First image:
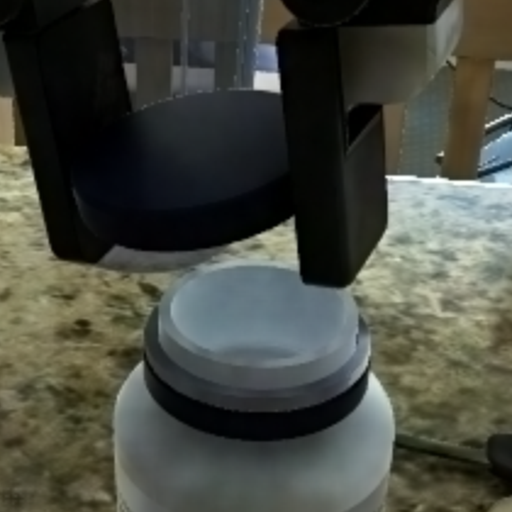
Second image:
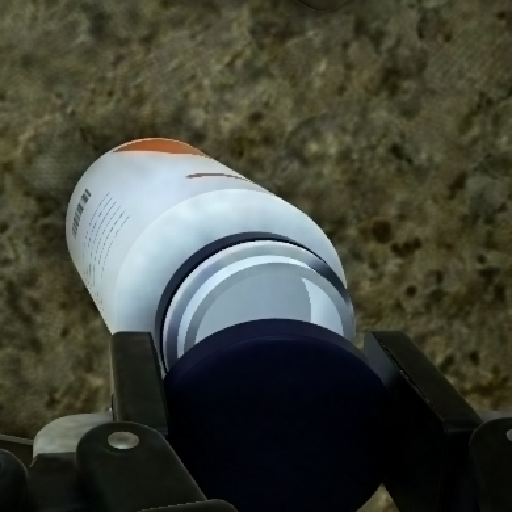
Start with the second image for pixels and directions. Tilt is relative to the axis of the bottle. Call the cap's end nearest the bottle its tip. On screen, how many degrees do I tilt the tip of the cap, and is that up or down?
8°, down

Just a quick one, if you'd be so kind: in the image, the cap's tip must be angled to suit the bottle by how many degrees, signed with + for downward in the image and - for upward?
+8°

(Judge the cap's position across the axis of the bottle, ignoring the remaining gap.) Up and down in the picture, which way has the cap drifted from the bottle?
Down

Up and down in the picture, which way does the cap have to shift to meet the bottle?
Up

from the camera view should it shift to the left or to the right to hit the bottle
to the right

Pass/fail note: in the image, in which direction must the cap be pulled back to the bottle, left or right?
Right

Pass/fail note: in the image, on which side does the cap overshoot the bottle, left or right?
Left

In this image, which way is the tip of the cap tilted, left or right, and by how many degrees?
Right, 8 degrees

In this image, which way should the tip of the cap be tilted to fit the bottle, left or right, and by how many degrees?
Left, 8 degrees
